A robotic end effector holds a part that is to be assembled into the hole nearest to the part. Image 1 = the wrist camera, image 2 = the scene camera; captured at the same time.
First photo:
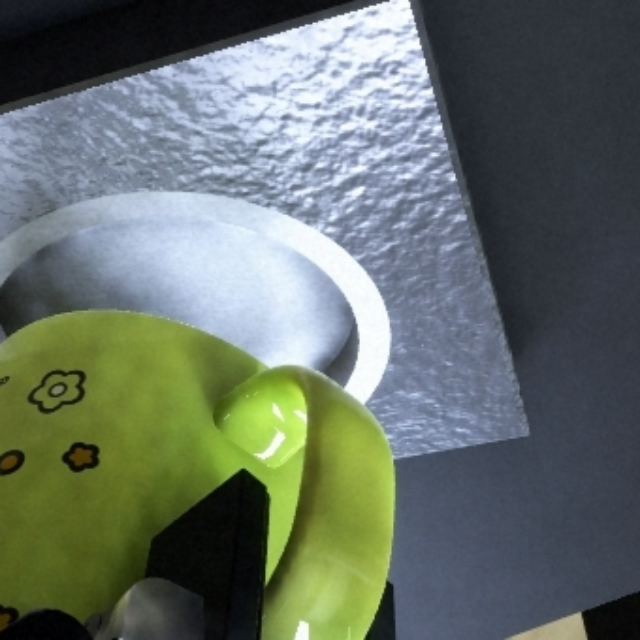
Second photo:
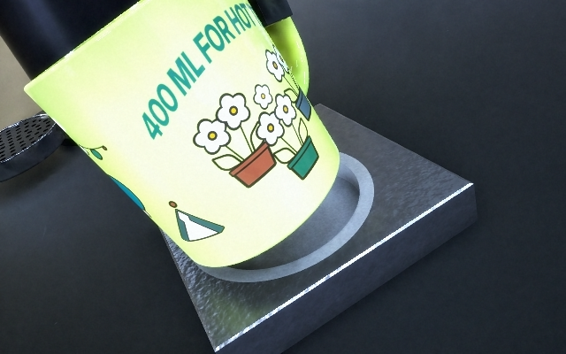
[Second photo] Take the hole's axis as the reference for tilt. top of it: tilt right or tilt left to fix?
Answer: right
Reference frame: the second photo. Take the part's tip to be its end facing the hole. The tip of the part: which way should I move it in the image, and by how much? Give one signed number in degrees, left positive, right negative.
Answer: 13°
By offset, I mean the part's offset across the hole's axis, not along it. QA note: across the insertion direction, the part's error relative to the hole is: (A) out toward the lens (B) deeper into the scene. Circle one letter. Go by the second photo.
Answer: A
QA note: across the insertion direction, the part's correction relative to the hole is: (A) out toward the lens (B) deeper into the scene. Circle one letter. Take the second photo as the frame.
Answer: B
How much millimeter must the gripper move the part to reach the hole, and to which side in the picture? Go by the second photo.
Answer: 5.4 mm to the right
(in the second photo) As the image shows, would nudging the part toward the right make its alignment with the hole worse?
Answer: No
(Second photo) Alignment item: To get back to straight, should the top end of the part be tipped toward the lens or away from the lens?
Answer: The top end should be tipped 6° toward the lens.
